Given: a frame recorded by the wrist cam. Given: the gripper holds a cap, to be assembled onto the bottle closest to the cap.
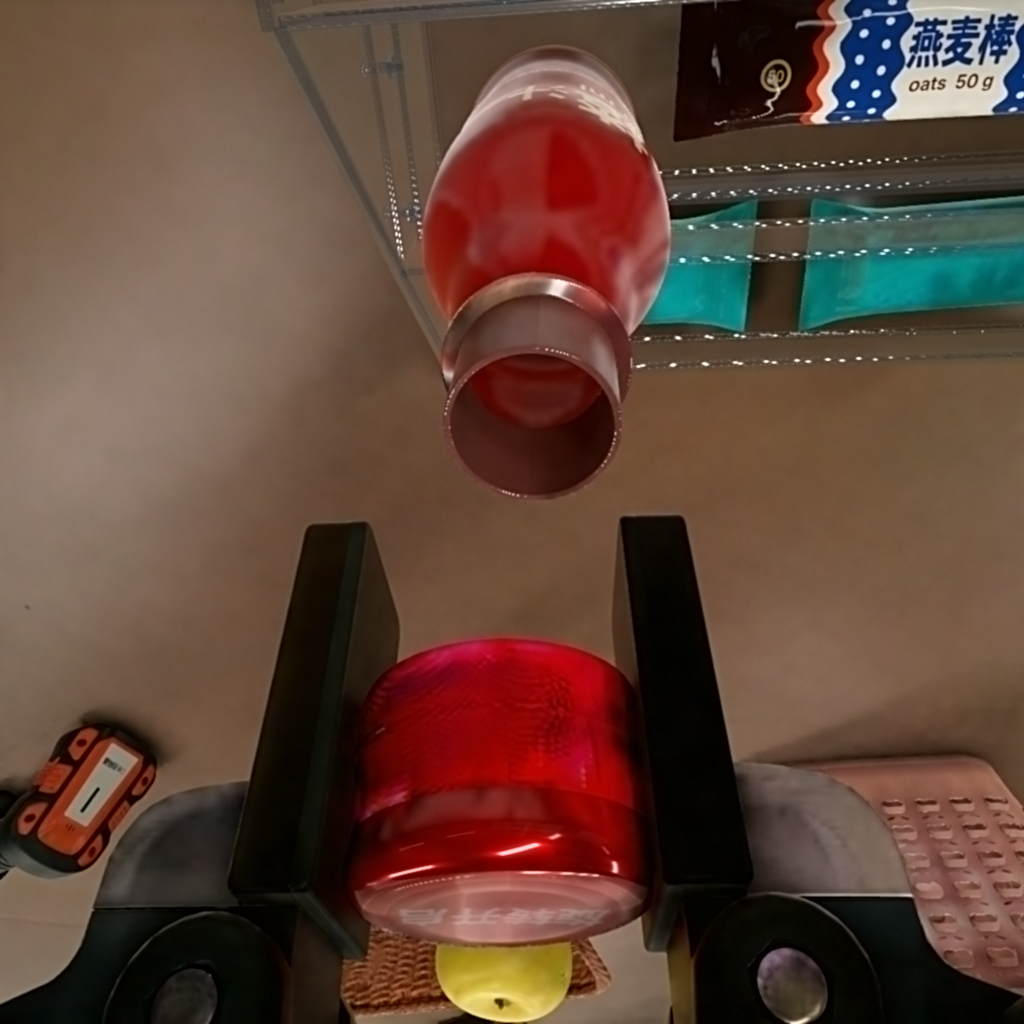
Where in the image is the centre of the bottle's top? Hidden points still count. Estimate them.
(531,429)
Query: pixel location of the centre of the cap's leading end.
(501,711)
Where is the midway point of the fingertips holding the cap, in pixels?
(501,582)
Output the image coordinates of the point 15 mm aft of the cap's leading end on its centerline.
(503,864)
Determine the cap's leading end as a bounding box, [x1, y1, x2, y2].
[362, 635, 639, 768]
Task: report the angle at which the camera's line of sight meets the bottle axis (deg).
31 deg
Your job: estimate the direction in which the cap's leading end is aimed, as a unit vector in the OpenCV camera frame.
[-0.02, -0.74, 0.67]
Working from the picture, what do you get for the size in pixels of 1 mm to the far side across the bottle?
6.6
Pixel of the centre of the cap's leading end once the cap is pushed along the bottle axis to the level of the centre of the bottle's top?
(520,500)
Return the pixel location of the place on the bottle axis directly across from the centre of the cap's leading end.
(516,631)
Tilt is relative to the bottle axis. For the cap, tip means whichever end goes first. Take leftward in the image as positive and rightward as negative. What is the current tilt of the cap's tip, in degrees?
5°
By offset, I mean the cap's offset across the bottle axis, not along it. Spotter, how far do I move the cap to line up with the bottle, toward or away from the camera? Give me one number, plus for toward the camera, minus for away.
+12 mm
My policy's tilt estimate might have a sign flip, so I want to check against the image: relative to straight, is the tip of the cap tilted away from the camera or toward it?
The tip is tilted toward the camera.
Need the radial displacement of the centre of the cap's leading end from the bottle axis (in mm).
12 mm
